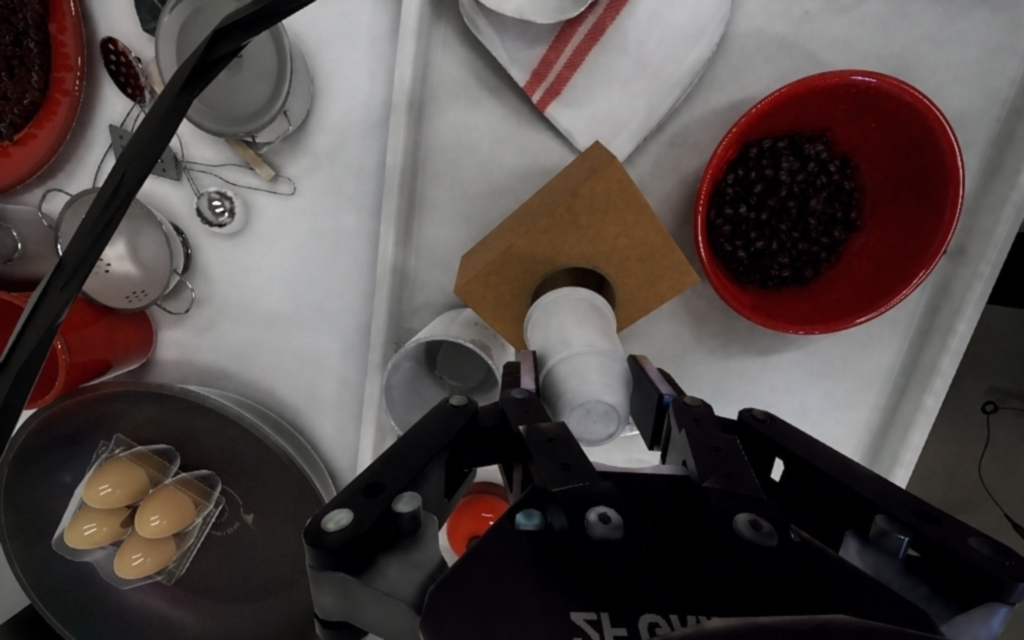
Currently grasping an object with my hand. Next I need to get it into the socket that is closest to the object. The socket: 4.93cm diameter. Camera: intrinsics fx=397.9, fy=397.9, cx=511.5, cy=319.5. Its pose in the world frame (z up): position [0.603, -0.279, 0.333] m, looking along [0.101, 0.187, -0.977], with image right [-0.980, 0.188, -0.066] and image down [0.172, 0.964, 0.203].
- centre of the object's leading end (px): [569, 328]
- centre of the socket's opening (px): [572, 305]
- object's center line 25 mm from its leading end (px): [575, 353]
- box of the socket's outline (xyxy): [530, 267, 615, 340]
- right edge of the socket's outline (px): [615, 295]
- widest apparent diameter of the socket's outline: 86 px
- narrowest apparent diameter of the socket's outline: 72 px
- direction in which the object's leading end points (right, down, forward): [0.02, -0.44, 0.90]
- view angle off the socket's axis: 32°
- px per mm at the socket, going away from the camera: 1.5
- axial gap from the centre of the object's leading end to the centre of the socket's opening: 28.5 mm
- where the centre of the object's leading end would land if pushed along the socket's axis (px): [562, 300]
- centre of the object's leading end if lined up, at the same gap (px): [580, 334]
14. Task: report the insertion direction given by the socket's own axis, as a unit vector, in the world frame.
[0.00, -0.37, -0.93]
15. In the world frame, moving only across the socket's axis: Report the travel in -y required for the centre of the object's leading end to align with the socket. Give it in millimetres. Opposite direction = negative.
-4.5
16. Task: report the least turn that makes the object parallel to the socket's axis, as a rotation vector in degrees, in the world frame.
[-7, 0, 0]
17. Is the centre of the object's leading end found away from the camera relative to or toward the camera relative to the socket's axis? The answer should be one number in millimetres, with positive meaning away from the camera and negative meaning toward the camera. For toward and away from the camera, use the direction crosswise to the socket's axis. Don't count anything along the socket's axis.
-5.2
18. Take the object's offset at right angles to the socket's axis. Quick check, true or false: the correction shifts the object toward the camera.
False
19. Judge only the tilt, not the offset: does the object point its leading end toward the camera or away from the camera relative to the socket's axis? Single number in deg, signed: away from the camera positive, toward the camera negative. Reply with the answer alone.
+7
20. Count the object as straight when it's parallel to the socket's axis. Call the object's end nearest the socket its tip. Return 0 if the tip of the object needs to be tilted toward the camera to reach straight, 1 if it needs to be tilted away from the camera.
0
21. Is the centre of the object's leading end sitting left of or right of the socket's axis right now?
left
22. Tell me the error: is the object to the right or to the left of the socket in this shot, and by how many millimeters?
To the left, 4.7 millimeters
